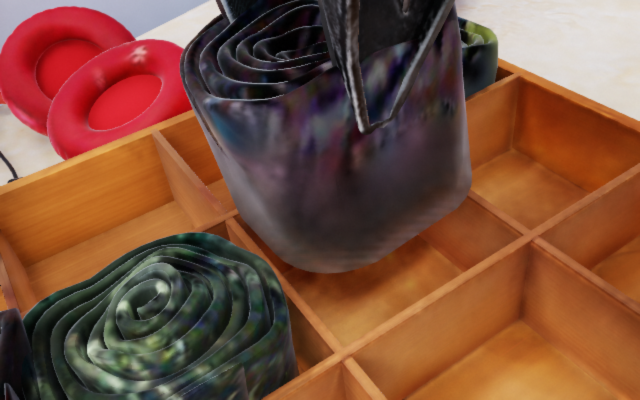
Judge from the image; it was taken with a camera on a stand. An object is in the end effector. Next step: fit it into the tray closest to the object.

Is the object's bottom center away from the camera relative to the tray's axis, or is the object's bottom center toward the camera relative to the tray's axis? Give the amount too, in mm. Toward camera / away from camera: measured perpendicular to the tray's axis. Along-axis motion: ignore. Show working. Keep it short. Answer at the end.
Bottom at [349, 186], tray at [370, 224]
Gap along the axis ≈ 9.9 mm
Pushed straight in, it lands at [351, 205]
Its miss has a component of 20.8 px away from the camera
Scale that way ≈ 1.68 px/mm
Offset = 20.8 / 1.68 = 12.4 mm
So: away, 12.4 mm
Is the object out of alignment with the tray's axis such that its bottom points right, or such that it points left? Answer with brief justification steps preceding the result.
Bottom at [349, 186]
50 mm back along its center line: [320, 74]
If it were straight, that would be at [338, 72]
The difference has a component of 18.4 px left
At about 2.94 px/mm, that's 18.4 / 2.94 = 6.3 mm
Its top leans asin(6.3 / 50) = 7° that way, so its bottom points right
So: right
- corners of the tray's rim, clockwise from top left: [230, 216], [388, 139], [526, 234], [344, 347]
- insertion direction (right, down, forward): [0.11, 0.76, 0.64]
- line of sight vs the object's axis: 52 deg
